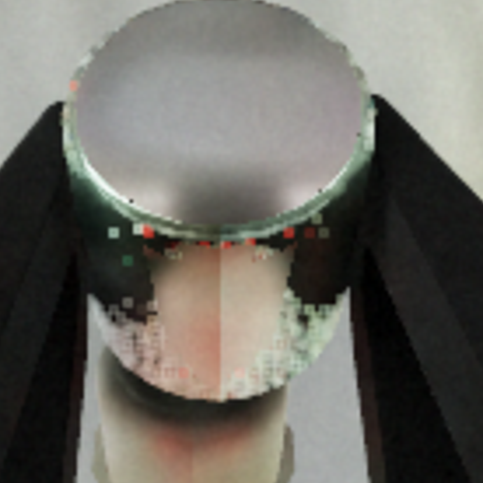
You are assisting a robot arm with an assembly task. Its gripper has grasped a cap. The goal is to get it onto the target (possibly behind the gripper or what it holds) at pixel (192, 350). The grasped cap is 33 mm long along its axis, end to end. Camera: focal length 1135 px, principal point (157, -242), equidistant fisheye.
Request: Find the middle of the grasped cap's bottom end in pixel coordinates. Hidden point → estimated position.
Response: (217, 288)
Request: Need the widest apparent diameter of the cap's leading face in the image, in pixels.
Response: 251 px
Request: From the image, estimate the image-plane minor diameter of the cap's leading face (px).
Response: 214 px
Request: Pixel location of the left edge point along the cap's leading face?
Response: (92, 286)
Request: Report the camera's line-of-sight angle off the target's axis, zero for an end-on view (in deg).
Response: 29°
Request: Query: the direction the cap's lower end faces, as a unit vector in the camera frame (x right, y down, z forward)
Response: [0.04, 0.81, 0.58]
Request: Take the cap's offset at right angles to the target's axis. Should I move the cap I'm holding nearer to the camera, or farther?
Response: I should move it nearer.
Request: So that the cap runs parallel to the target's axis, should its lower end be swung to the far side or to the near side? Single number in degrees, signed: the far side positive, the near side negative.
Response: -5
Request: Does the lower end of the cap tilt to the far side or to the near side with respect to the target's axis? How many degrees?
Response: Far side, 5°
